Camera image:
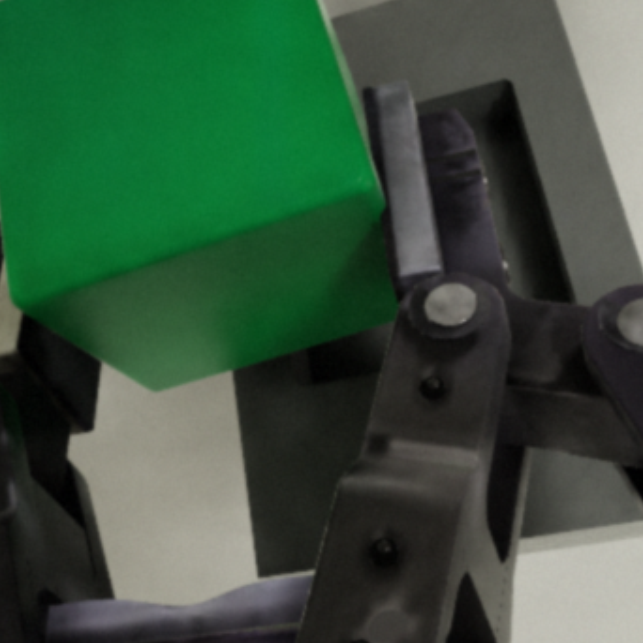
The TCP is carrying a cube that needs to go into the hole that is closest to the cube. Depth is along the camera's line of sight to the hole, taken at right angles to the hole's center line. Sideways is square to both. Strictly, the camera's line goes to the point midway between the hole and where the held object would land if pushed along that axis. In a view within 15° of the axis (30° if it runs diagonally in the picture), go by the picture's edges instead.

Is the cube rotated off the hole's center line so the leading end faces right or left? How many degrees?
1 degree left
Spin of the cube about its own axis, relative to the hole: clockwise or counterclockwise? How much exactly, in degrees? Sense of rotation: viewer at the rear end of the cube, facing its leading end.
5 degrees counterclockwise
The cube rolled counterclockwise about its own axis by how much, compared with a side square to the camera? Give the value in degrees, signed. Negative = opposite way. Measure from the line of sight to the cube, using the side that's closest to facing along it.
-20
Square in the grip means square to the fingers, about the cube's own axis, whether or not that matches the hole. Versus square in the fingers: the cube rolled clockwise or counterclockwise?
Counterclockwise
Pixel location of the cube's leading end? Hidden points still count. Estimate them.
[253, 226]
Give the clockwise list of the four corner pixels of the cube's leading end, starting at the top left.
[107, 154], [348, 66], [429, 313], [150, 398]
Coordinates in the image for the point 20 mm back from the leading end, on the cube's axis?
[217, 178]
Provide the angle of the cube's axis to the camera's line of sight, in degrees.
28
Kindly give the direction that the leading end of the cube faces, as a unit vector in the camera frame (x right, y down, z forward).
[0.33, 0.38, 0.87]
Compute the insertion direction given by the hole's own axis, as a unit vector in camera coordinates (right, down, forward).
[0.35, 0.37, 0.86]
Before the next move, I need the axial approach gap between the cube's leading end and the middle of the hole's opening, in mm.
17
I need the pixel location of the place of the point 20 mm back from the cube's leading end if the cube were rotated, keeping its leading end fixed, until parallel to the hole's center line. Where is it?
[215, 179]
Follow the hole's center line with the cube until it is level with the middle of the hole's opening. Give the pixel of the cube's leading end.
[280, 260]
